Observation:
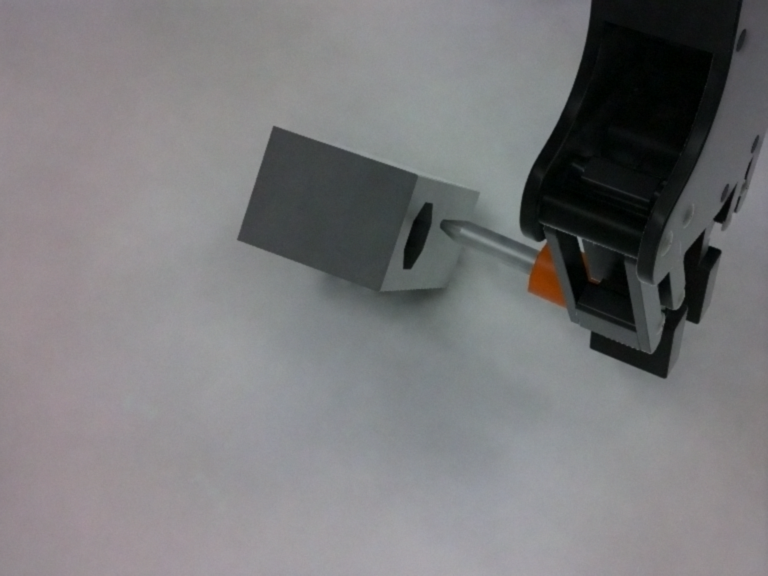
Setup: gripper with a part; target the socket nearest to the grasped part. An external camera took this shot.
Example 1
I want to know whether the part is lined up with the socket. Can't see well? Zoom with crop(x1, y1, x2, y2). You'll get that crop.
crop(340, 70, 590, 320)
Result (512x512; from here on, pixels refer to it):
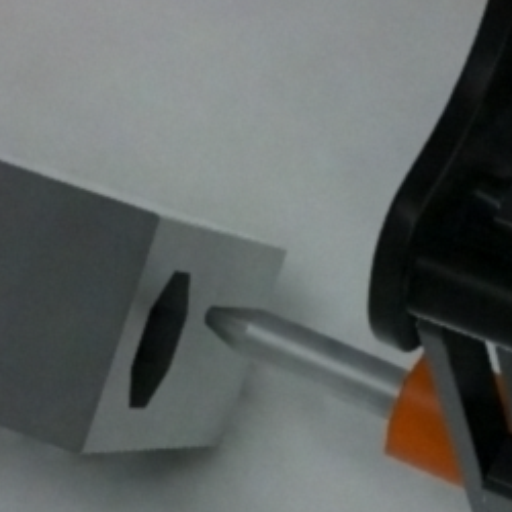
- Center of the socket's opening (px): (159, 340)
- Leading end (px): (207, 314)
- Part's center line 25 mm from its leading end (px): (402, 396)
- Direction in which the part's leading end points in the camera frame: [-0.86, -0.39, 0.32]
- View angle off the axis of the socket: 75°
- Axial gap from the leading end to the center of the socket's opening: 2.2 mm
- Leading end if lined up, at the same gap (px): (177, 346)
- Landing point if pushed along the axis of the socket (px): (190, 307)
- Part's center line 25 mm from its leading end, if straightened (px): (409, 384)
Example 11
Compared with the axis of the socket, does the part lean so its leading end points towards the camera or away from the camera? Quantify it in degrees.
Away, 4°
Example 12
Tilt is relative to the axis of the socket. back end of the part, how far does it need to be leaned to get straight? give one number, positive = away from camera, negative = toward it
+4°
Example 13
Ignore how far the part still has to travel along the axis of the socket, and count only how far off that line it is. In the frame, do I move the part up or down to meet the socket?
down
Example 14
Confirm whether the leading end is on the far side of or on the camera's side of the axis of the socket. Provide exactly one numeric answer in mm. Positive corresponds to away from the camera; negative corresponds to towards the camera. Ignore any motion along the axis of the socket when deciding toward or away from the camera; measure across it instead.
8.1
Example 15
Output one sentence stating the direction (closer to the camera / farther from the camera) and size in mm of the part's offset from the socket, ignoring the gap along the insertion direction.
The part is 8.1 mm farther from the camera.
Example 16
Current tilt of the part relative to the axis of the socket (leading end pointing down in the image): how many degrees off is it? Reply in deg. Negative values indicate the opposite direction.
-4
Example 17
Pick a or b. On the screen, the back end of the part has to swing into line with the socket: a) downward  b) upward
b
